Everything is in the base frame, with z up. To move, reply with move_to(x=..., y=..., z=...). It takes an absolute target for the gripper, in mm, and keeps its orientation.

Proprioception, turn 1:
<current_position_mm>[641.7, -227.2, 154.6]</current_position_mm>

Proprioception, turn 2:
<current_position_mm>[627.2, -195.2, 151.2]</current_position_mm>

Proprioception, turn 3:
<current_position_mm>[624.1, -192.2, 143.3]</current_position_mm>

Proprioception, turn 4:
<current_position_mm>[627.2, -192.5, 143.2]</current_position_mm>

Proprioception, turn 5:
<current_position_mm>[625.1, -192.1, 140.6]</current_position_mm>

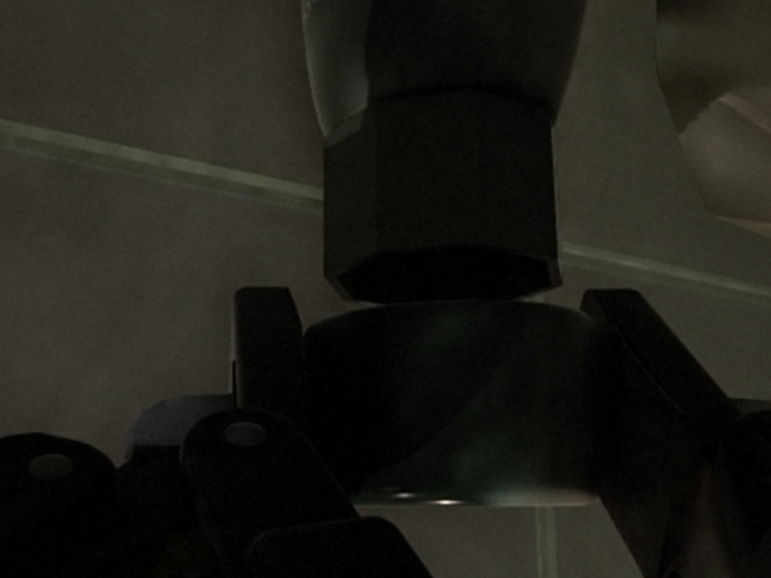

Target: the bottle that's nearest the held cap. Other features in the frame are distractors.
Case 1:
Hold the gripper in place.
move_to(x=625.1, y=-192.1, z=140.6)

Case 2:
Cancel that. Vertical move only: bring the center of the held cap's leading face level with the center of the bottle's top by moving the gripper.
move_to(x=625.1, y=-192.1, z=134.1)

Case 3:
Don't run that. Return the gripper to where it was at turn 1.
move_to(x=641.7, y=-227.2, z=154.6)
